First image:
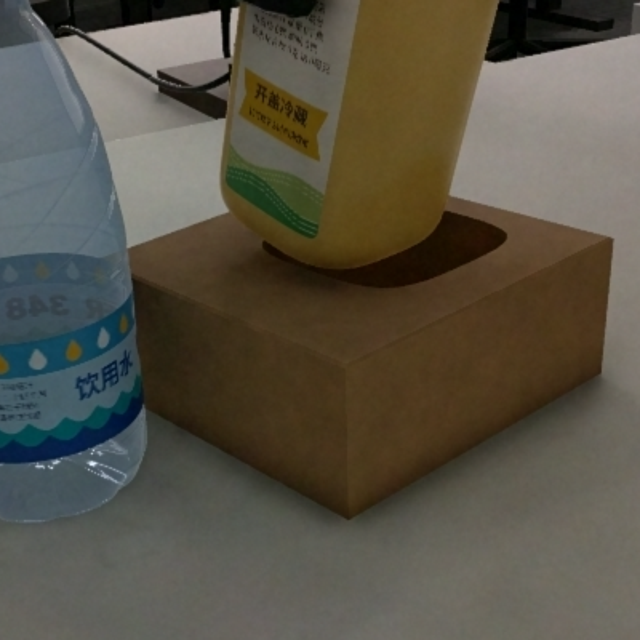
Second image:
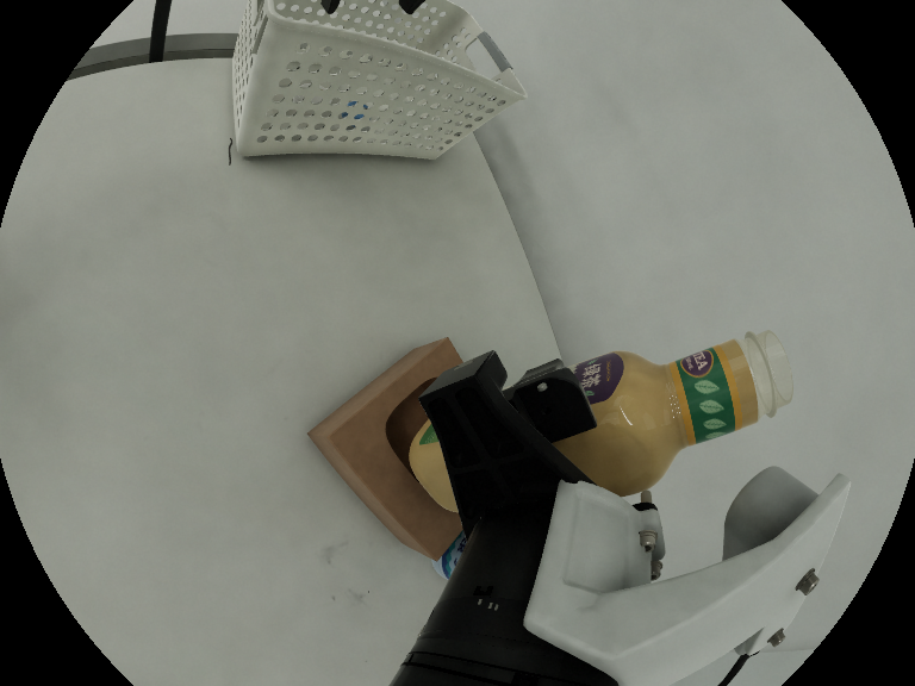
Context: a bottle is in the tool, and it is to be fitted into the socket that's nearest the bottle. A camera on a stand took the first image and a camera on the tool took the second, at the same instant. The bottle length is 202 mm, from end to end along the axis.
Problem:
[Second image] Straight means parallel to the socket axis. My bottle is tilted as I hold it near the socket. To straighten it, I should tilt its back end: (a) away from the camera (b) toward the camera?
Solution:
b

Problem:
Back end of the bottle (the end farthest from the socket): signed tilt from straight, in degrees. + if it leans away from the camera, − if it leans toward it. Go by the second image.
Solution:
9°

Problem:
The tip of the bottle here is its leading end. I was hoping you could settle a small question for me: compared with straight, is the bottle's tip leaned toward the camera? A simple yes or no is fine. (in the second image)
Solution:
Yes

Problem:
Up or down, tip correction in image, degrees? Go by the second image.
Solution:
Up 11°

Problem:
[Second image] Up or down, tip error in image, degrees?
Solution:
Down 11°

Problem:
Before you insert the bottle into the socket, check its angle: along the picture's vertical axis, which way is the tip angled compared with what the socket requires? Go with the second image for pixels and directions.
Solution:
Down

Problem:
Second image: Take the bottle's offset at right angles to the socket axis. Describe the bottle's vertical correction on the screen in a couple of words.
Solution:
Move it up

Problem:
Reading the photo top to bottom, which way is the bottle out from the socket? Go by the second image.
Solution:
Toward the bottom

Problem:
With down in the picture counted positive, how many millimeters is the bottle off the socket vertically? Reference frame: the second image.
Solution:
17.9 mm
